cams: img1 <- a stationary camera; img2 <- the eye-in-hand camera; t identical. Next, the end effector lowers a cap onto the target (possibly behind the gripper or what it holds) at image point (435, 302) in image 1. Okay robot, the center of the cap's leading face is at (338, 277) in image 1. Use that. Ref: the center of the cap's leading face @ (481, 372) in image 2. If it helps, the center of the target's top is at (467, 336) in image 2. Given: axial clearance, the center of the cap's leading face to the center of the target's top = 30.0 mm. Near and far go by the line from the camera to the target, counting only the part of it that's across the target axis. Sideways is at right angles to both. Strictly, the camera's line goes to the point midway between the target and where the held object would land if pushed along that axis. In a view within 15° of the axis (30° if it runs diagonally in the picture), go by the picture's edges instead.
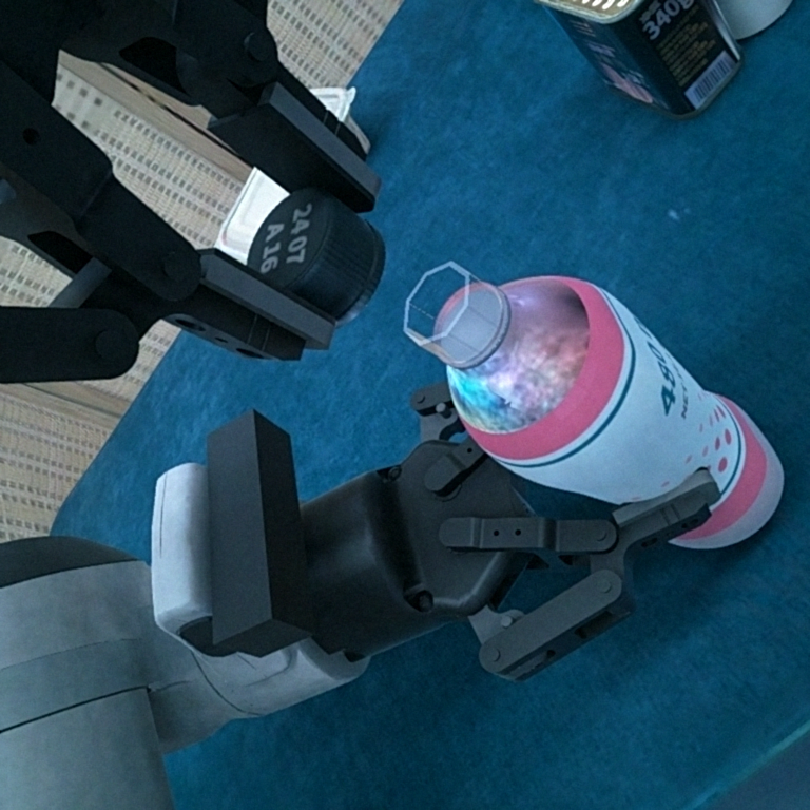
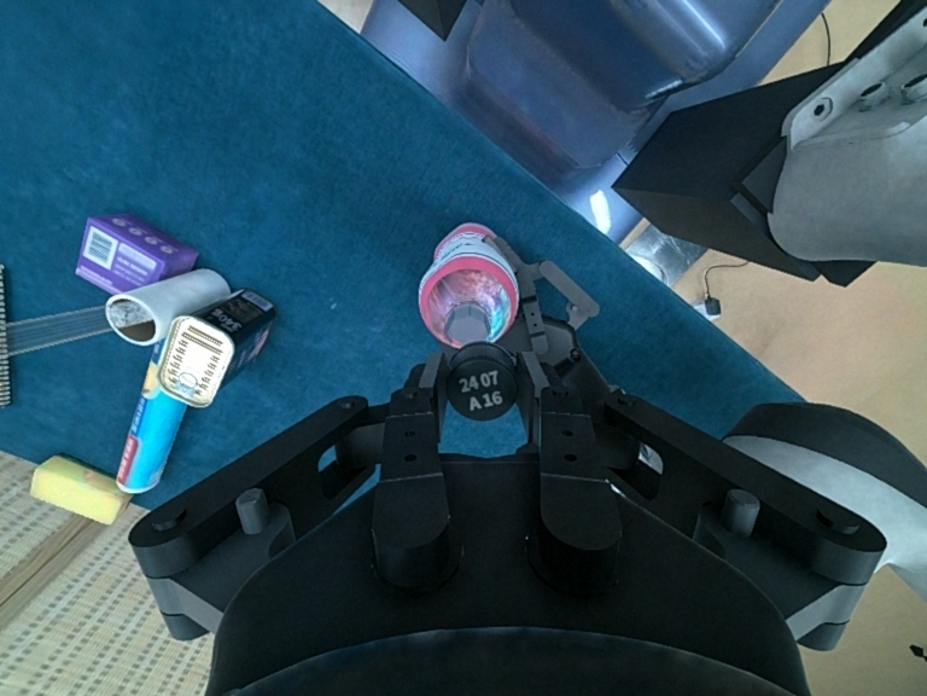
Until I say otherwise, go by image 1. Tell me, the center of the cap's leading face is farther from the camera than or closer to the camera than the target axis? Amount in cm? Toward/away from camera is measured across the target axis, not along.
0.15 cm farther
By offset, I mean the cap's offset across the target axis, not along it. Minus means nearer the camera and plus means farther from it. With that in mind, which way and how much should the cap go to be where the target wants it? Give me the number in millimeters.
-1.5 mm
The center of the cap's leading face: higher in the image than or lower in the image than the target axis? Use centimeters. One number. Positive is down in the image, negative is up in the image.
0.77
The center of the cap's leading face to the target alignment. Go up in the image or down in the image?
Up
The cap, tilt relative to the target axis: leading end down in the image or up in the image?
Down
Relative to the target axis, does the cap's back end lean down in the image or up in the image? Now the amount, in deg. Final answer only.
3° up
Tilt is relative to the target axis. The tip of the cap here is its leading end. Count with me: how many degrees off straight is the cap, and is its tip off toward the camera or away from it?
6 degrees, away from the camera.
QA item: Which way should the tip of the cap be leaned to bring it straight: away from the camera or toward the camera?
The tip should be leaned 6° toward the camera.
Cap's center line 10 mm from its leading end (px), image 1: (311, 258)
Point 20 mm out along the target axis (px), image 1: (385, 270)
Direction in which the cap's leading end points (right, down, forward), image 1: [0.60, 0.33, 0.73]
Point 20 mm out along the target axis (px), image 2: (467, 354)
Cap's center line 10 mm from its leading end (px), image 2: (481, 382)
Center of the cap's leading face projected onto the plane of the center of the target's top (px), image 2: (479, 344)
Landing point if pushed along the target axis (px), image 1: (418, 324)
